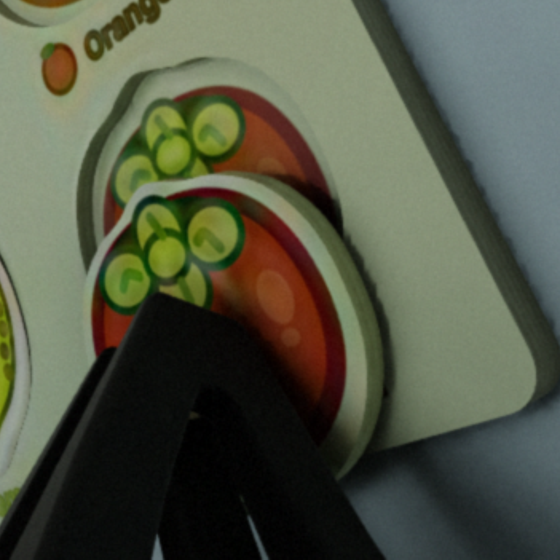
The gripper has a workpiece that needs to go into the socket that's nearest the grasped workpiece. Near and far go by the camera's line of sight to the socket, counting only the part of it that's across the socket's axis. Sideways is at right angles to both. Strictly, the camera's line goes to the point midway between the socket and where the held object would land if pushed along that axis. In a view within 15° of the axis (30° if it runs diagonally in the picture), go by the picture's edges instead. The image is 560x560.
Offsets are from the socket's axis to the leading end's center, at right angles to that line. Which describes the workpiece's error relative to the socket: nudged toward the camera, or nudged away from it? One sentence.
It's nudged toward the camera.
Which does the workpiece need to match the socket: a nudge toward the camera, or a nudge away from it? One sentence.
It needs a nudge away from the camera.
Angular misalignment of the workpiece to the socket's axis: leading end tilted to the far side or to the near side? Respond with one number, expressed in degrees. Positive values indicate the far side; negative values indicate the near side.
0
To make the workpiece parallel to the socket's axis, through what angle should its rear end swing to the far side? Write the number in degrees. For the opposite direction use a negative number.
0
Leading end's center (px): (221, 336)
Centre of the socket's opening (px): (193, 226)
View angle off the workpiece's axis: 44°
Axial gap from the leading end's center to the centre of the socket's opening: 2 mm
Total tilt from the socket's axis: 1°
